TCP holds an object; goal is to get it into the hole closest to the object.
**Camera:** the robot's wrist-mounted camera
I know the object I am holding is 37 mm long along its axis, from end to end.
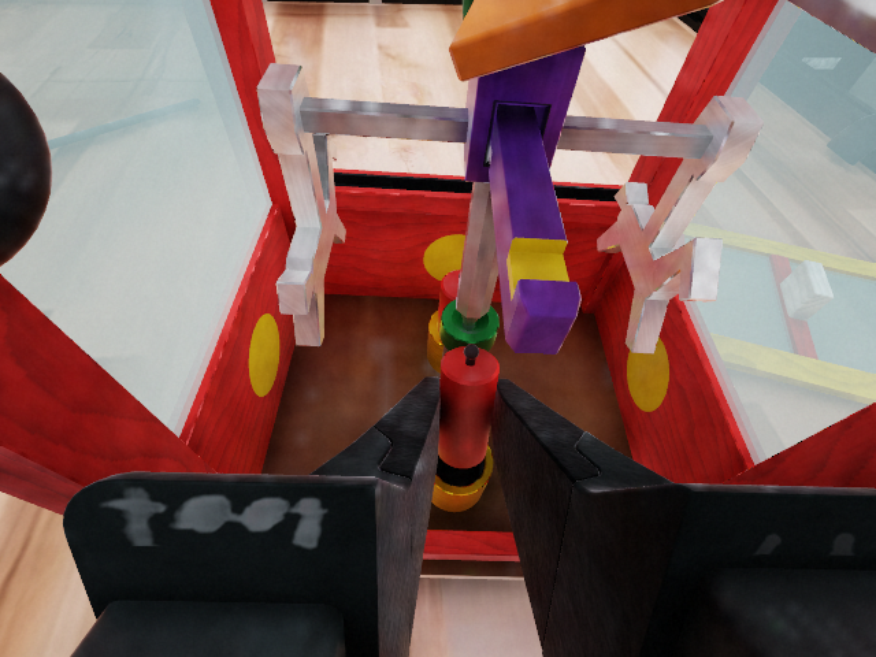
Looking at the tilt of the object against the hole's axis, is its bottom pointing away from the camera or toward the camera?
Toward
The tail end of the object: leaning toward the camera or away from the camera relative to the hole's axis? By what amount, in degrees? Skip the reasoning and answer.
Away, 16°
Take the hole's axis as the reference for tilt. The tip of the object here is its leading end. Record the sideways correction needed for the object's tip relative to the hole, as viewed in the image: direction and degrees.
Left, 6°
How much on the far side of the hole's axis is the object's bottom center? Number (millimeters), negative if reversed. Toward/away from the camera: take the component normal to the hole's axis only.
1.5
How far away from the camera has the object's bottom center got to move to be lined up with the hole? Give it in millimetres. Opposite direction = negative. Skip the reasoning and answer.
-1.5
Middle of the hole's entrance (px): (458, 459)
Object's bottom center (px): (461, 448)
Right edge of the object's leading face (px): (485, 454)
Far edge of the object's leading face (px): (466, 430)
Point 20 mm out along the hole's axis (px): (466, 431)
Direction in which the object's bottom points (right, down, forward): [-0.03, 0.80, 0.59]
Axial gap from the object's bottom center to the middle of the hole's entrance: 4.3 mm
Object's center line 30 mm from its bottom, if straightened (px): (474, 399)
